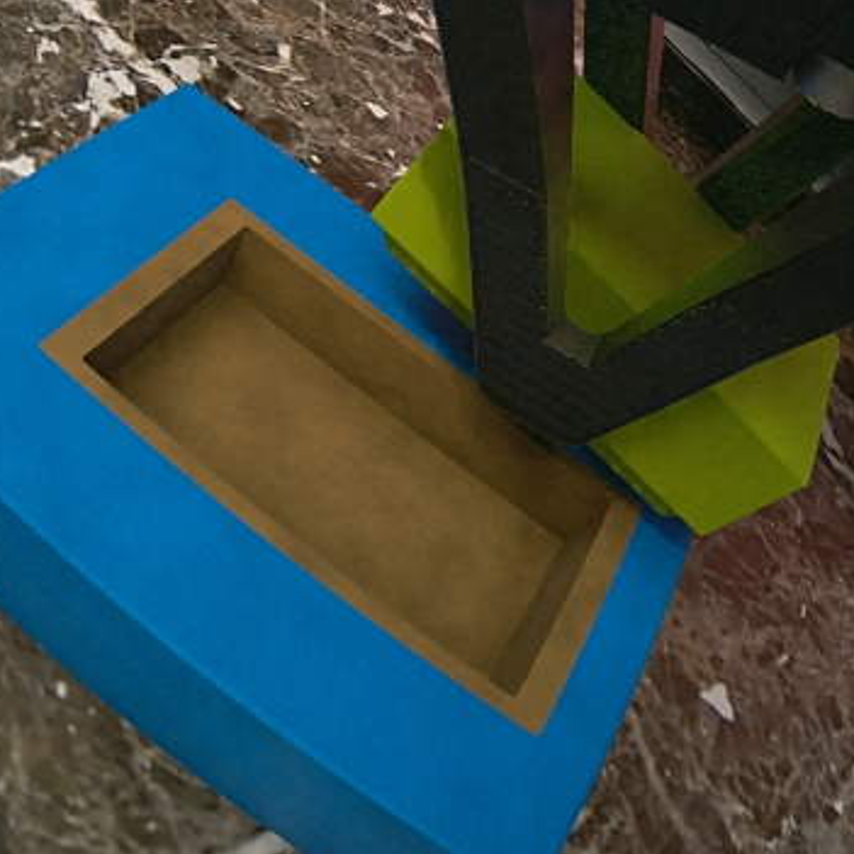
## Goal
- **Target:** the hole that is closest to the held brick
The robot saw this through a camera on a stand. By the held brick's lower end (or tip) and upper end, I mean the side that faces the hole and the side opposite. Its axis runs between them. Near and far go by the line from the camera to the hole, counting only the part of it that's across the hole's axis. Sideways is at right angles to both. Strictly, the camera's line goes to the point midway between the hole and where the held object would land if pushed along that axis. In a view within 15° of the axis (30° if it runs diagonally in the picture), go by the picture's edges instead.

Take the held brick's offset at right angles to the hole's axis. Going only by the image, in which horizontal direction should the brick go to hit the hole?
Leftward

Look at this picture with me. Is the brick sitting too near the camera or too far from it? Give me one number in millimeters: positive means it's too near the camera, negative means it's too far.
-29.9 mm

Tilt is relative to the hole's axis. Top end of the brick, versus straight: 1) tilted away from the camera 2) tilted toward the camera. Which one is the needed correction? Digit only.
1

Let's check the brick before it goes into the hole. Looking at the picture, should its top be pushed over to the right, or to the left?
Left
